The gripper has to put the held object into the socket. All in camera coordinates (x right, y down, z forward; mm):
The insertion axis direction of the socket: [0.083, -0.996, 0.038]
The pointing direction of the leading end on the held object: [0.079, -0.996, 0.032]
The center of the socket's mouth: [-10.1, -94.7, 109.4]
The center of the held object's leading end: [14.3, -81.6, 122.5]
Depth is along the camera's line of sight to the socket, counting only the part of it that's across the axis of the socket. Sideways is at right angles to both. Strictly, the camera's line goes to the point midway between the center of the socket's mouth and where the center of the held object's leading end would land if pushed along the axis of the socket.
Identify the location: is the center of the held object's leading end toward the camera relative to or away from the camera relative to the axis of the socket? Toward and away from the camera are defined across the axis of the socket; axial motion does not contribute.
Away

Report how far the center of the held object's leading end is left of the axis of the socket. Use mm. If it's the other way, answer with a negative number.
-26.0

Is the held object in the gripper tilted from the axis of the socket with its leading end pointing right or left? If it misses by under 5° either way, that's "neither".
neither

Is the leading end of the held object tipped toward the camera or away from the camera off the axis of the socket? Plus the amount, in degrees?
0°
